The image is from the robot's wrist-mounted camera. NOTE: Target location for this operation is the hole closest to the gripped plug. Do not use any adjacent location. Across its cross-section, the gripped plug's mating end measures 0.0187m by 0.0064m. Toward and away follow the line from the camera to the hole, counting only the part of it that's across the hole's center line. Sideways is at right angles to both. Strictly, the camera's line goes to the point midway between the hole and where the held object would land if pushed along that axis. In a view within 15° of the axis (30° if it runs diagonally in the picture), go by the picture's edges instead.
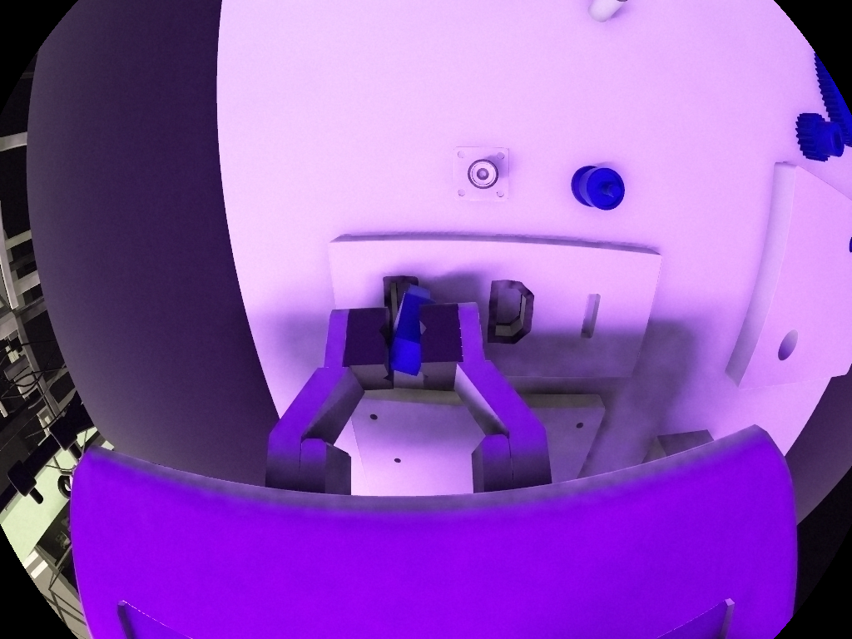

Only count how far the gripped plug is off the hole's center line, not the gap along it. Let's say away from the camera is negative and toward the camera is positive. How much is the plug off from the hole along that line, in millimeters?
+2.6 mm
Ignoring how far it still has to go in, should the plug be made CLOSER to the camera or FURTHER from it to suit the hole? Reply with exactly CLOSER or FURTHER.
FURTHER
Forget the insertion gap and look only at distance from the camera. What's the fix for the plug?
Move it away from the camera.
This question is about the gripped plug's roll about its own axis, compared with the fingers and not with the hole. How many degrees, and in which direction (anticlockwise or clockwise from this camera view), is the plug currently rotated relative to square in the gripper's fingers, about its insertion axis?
21°, clockwise
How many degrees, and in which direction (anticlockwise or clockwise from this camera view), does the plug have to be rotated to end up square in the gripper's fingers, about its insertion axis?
21°, anticlockwise
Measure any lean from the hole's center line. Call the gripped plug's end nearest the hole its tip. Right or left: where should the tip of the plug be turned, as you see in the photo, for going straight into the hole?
right
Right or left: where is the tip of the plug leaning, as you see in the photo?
left
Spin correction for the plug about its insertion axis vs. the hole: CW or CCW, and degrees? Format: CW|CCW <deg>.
CCW 20
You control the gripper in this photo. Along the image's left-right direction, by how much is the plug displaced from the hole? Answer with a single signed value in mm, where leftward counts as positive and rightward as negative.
-3.2 mm
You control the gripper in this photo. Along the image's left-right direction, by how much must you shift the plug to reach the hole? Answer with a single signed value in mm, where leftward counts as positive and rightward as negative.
+3.2 mm
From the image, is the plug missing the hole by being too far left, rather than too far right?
No
